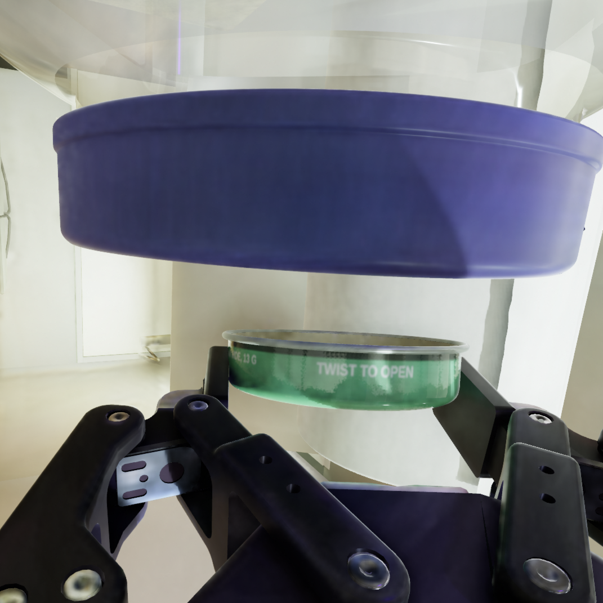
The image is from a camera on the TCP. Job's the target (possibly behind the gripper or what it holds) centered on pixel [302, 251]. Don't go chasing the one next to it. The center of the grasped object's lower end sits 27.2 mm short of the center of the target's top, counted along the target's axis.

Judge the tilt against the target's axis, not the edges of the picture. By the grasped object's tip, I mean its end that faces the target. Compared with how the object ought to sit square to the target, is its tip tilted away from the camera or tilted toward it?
Away from the camera
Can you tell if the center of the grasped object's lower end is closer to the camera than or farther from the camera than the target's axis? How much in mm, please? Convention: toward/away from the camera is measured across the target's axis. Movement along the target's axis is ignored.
Unclear from this view: somewhere between 21 mm farther and 35 mm farther. A closer look or another angle would help.
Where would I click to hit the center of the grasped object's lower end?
[339, 336]
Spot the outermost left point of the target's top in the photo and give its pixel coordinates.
[94, 238]
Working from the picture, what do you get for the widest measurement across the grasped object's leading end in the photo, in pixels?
248
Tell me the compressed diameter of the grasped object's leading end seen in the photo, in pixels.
13
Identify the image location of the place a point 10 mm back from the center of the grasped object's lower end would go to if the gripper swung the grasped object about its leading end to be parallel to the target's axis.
[336, 366]
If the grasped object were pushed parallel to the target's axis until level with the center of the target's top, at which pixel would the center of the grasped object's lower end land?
[348, 249]
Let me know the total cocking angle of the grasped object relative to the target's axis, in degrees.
10
